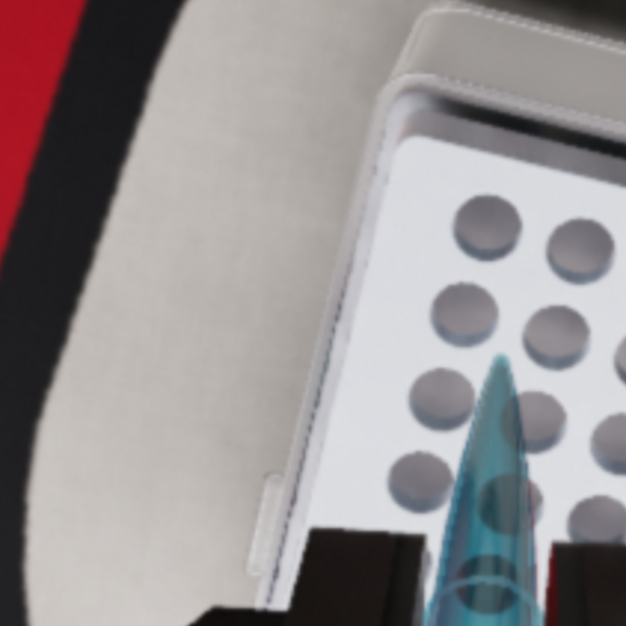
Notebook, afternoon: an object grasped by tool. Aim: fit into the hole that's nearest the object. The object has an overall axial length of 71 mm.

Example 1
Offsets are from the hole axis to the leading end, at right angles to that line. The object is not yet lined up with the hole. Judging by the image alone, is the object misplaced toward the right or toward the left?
Toward the right
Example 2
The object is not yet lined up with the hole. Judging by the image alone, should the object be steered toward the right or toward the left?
Toward the left
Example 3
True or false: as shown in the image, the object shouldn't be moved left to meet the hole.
False
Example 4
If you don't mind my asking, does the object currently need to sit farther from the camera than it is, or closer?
farther
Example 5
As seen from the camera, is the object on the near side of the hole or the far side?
near
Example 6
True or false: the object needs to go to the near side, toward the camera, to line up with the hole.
False
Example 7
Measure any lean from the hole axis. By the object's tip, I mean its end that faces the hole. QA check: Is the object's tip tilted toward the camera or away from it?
The tip is tilted 2.5° away from the camera.
